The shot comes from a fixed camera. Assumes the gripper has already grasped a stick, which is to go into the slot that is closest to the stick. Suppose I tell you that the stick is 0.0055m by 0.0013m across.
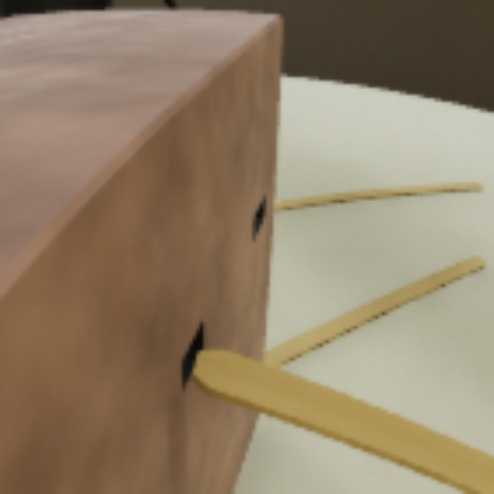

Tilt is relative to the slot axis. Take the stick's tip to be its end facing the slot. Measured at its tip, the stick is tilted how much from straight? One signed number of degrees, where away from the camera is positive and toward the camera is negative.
-15°

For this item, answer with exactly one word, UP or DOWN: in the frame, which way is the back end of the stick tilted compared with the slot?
DOWN

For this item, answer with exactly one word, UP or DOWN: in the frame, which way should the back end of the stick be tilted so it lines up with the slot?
UP

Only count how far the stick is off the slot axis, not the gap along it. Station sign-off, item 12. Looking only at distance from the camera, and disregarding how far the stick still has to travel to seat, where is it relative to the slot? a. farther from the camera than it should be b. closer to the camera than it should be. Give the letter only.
b

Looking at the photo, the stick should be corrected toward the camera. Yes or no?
No

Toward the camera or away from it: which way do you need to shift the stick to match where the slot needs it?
Away

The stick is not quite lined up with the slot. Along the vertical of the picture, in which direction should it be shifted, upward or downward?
Upward

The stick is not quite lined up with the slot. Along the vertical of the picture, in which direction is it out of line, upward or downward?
Downward

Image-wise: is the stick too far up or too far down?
Too far down
